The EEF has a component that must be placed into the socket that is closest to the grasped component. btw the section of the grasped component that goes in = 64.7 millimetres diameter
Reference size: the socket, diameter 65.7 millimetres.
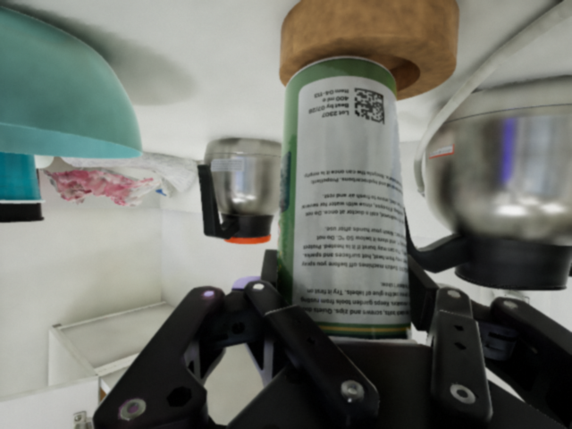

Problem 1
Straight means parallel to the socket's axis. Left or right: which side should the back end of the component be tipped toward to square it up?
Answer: Left

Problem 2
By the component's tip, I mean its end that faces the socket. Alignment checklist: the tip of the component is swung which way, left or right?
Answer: left

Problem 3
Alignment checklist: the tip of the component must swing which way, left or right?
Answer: right

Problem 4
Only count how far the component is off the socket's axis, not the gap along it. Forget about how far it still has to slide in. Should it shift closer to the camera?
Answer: No

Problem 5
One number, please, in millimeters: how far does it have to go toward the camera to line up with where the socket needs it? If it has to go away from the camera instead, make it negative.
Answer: -7.5 mm

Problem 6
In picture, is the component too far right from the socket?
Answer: No

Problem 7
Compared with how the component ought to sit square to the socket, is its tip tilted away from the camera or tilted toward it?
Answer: Away from the camera

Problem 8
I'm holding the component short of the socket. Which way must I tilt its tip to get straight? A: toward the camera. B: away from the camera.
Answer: A
